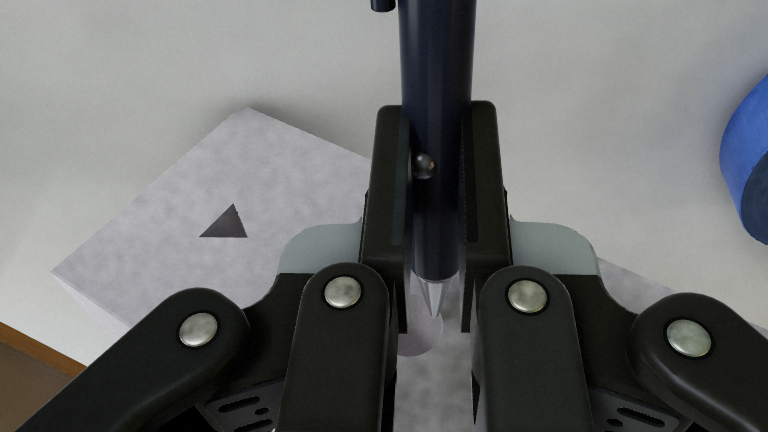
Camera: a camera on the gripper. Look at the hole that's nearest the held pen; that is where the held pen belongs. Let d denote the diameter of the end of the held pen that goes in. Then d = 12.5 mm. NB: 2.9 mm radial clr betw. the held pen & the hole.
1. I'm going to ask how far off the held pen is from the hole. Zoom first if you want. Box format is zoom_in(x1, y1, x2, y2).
zoom_in(310, 190, 540, 420)
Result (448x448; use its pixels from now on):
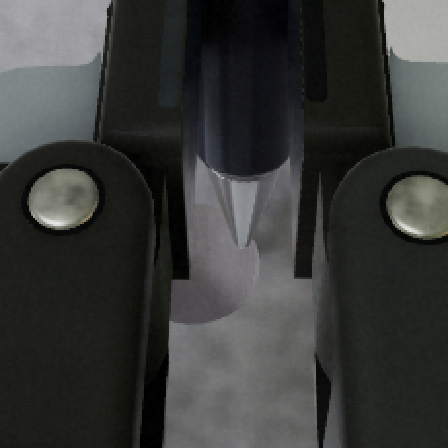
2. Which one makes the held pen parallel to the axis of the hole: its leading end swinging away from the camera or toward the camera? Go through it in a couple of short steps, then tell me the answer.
If it were straight, the held pen would be seen about 29° from end-on
It's seen about 37° from end-on
Its tail end leans 37 - 29 = 8° away from the camera, so its leading end points toward the camera
Answer: Away
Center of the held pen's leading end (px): (242, 244)
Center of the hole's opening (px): (191, 261)
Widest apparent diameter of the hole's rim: 136 px
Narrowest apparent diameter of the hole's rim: 121 px
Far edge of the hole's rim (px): (190, 202)
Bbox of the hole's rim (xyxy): [123, 203, 259, 324]
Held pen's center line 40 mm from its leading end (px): (244, 16)
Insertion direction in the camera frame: [0.06, 0.63, 0.77]
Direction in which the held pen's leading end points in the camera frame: [0.06, 0.73, 0.69]
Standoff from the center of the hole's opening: 4.2 mm
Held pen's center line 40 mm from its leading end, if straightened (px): (244, 52)
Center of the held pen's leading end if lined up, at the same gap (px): (190, 246)
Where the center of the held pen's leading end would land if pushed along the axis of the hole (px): (242, 259)
